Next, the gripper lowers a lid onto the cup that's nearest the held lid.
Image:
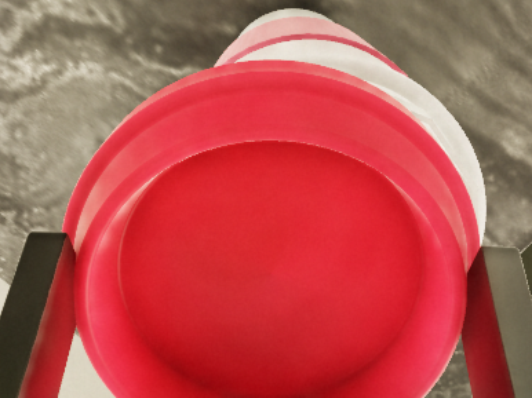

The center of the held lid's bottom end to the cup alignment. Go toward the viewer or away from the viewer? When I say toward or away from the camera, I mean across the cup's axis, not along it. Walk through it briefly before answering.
Leading end at [271, 245], cup at [320, 241]
Gap along the axis ≈ 8.9 mm
Pushed straight on, it lands at [271, 226]
Its miss has a component of 18.9 px toward the viewer
Scale that way ≈ 3.66 px/mm
Offset = 18.9 / 3.66 = 5.2 mm
=> Away

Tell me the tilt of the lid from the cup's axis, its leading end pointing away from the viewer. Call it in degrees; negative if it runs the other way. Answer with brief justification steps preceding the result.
If it were straight, the lid would be seen about 30° from end-on
It's seen about 32° from end-on
Its rear end leans 32 - 30 = 2° away from the viewer, so its leading end points toward the viewer
=> -2
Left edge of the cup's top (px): [158, 256]
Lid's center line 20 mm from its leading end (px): [270, 299]
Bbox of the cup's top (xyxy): [158, 86, 479, 378]
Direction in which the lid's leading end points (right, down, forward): [-0.01, -0.28, 0.96]
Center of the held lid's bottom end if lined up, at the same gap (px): [323, 260]
